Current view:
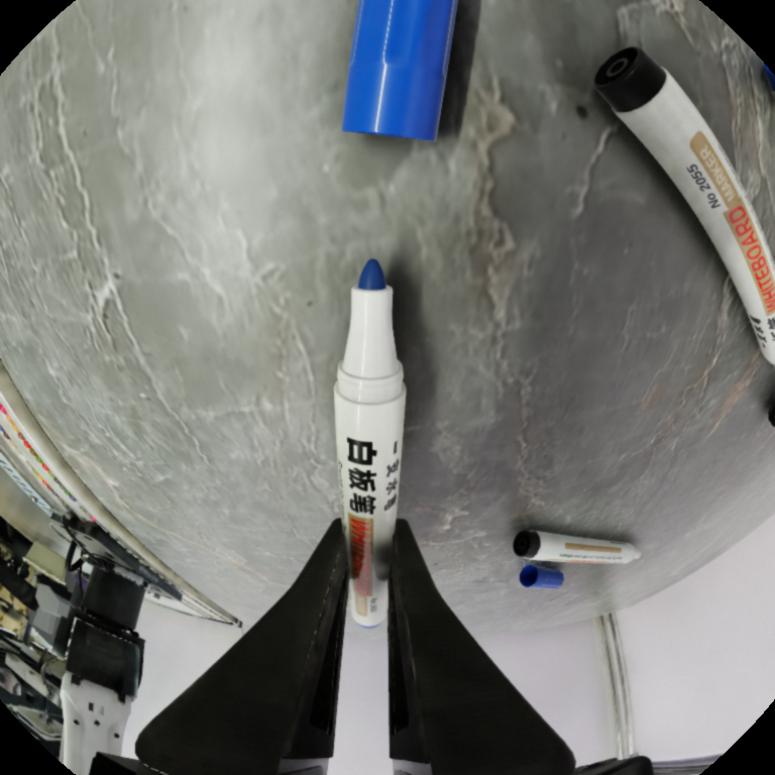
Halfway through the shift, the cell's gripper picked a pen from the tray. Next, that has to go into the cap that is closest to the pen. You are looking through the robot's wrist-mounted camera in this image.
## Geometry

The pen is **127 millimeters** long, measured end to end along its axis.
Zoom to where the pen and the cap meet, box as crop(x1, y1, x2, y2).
crop(230, 80, 600, 450)
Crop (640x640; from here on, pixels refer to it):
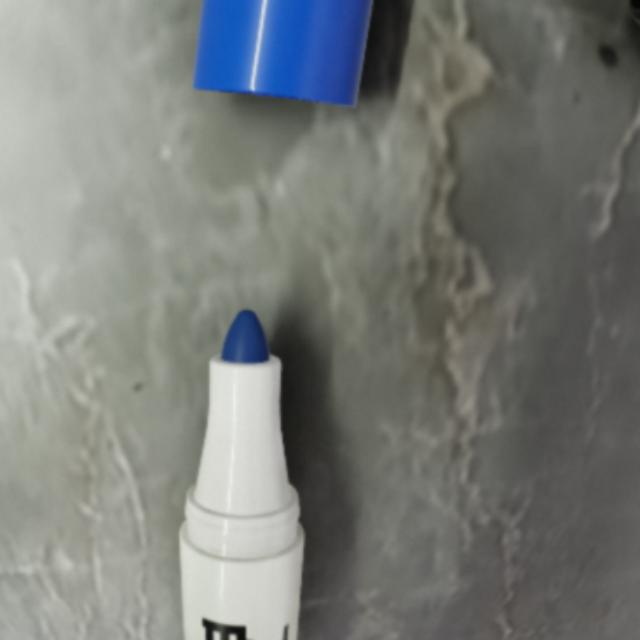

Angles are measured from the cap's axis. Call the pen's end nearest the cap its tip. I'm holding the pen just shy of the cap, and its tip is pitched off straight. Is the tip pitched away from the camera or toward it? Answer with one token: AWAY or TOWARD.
AWAY

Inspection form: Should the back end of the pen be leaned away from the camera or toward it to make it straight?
The back end should be leaned 13° away from the camera.

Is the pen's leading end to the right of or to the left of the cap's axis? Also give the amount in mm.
0.1 mm left

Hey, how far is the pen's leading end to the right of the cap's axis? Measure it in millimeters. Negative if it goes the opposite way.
-0.1
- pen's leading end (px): [246, 309]
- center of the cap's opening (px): [274, 96]
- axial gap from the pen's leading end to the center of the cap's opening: 20.3 mm
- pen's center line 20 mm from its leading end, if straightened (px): [229, 477]
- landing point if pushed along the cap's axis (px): [272, 95]
